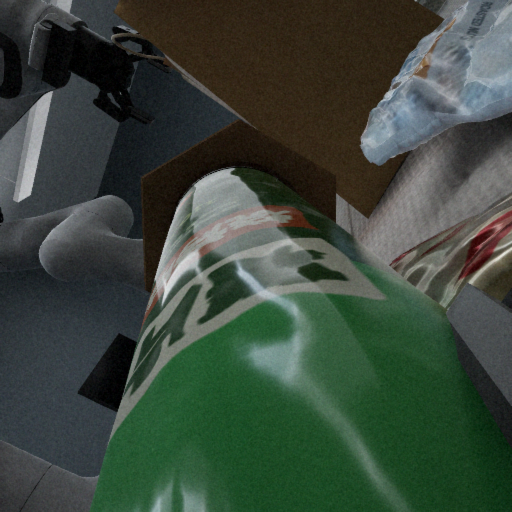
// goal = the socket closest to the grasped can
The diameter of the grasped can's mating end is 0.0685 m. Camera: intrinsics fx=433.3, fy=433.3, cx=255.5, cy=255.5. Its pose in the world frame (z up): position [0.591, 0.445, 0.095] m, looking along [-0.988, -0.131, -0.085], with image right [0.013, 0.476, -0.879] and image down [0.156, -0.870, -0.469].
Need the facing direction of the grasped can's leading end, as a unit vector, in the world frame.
[-0.98, 0.08, 0.16]

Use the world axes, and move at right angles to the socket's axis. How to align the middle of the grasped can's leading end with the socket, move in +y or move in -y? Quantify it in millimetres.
+y, 1 mm

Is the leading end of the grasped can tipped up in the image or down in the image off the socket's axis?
Up

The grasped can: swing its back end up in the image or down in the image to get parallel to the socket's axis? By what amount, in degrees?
Up, 12.0°

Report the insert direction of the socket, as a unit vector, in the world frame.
[-1.00, -0.07, 0.00]

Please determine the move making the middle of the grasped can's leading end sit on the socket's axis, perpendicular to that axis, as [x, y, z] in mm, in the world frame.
[0.0, 0.5, -0.4]

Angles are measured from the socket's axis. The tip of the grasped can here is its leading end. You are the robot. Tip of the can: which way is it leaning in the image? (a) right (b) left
b

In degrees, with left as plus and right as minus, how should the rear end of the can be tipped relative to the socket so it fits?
+3.9°
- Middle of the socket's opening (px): (240, 233)
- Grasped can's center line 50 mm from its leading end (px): (248, 265)
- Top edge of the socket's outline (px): (240, 161)
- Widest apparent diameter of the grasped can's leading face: 134 px
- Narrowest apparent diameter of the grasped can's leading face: 129 px
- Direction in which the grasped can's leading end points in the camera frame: [-0.11, -0.30, 0.95]
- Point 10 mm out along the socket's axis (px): (240, 233)
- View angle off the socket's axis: 2.5°

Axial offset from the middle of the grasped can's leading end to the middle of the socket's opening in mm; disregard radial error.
Unclear from nearly end-on: about 0 to 20 mm. A look from the side would settle it.
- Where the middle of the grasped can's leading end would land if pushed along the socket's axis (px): (239, 233)
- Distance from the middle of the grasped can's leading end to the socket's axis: 1 mm
